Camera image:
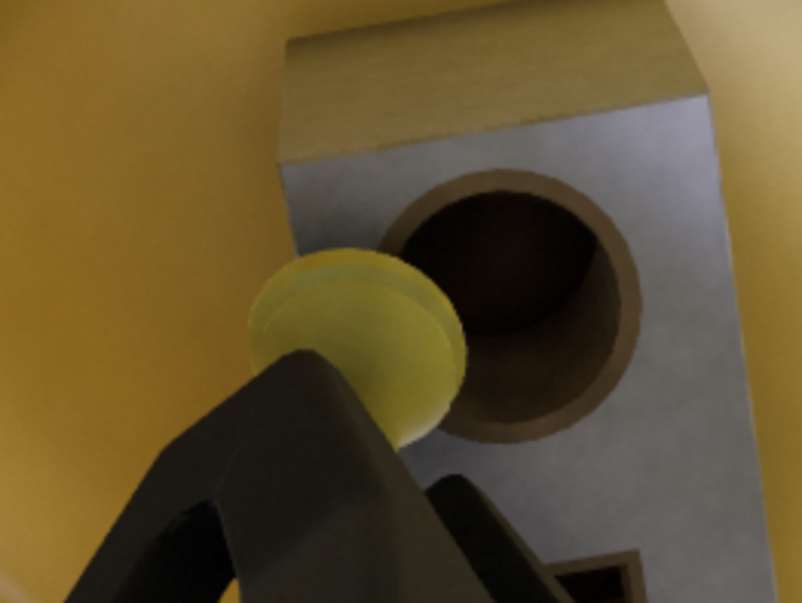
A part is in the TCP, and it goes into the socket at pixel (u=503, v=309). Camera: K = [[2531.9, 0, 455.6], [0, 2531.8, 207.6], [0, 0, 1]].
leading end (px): (357, 337)
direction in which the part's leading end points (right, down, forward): [0.06, -0.61, 0.79]
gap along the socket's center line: 7.6 mm
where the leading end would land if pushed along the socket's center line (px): (357, 300)
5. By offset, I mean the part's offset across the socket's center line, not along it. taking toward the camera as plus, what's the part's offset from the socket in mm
+1.8 mm
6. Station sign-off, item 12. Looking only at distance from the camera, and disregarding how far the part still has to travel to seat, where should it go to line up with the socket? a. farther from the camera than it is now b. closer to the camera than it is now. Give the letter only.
a
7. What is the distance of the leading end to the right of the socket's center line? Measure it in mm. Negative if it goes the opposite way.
-10.9
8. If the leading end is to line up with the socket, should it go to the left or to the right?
right
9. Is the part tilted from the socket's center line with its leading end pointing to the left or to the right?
right
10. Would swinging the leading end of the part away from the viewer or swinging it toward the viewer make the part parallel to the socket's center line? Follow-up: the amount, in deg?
19° away
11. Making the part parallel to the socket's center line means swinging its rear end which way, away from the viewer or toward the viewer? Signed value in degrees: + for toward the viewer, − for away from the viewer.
19
